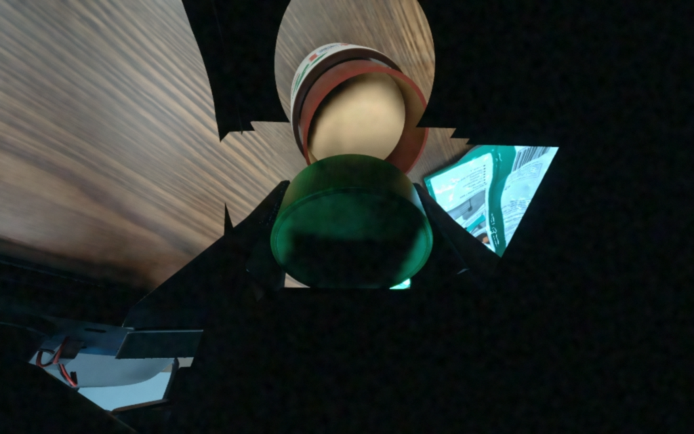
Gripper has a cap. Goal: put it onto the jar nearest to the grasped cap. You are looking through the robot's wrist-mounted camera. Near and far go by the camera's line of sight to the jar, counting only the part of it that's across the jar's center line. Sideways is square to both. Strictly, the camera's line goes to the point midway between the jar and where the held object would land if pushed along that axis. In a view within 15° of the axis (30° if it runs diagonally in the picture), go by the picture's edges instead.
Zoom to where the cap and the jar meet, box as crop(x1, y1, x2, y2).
crop(200, 0, 530, 330)
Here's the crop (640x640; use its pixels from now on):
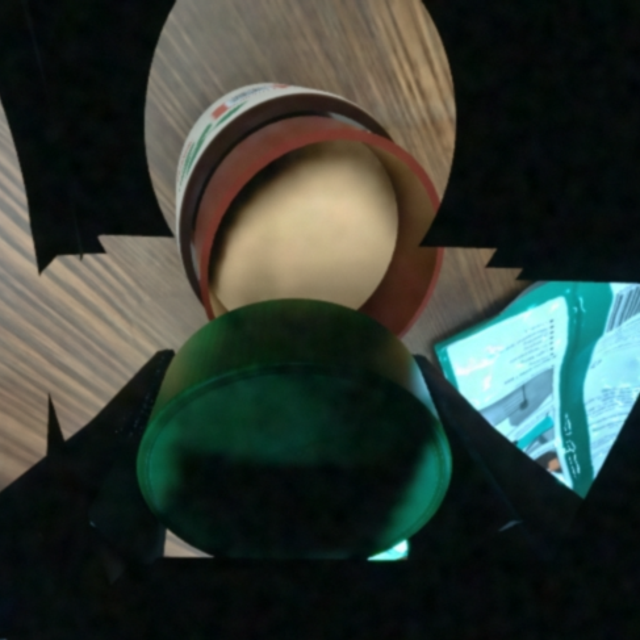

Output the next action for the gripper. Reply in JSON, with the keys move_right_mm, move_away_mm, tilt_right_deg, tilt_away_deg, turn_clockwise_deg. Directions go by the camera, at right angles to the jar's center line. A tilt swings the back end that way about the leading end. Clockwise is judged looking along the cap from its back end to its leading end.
{"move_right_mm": 22.5, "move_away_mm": -24.6, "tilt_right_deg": 11, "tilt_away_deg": 7, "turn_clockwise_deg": 0}
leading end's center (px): [292, 420]
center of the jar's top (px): [326, 281]
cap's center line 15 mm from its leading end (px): [293, 462]
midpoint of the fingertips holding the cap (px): [292, 371]
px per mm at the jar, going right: 4.3
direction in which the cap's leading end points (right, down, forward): [0.01, -0.65, 0.76]
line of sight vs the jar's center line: 29 deg
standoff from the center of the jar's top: 12.6 mm
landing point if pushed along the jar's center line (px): [282, 392]
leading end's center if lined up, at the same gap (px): [343, 304]
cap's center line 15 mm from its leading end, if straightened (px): [307, 462]
